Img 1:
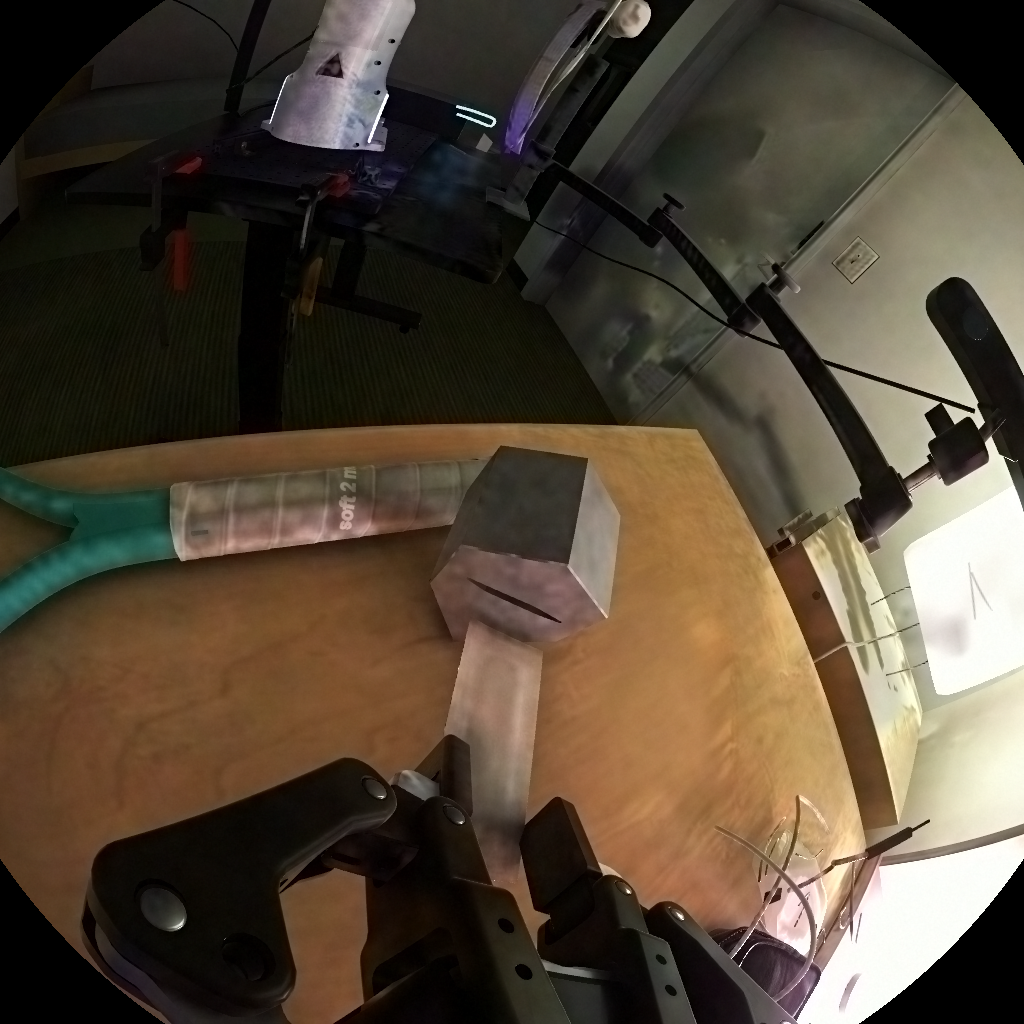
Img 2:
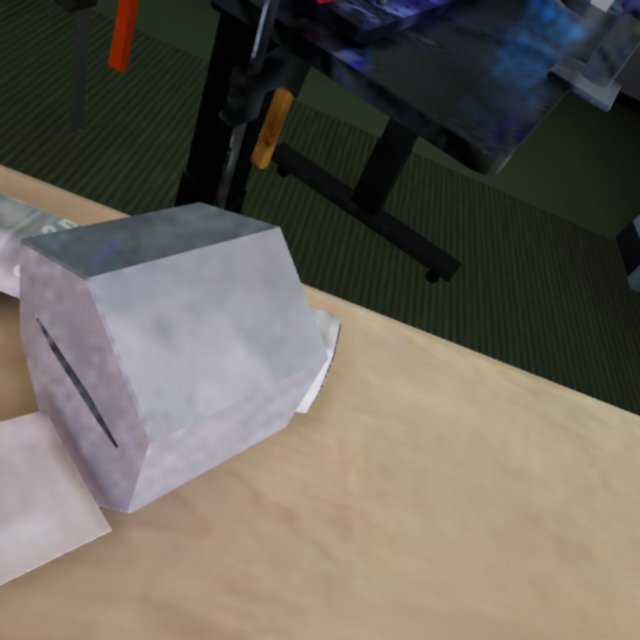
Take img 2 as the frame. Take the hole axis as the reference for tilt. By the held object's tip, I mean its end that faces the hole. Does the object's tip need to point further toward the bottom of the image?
No
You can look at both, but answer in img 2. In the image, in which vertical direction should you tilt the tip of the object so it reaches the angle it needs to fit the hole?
Up
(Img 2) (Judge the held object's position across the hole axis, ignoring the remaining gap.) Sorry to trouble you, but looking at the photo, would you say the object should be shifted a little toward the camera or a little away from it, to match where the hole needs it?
toward
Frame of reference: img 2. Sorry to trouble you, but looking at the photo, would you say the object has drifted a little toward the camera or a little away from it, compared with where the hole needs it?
away
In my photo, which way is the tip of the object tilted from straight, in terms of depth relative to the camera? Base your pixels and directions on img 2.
Away from the camera
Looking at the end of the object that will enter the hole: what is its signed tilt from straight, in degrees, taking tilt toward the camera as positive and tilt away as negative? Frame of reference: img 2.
-12.2°
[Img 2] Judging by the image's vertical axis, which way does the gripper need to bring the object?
Up
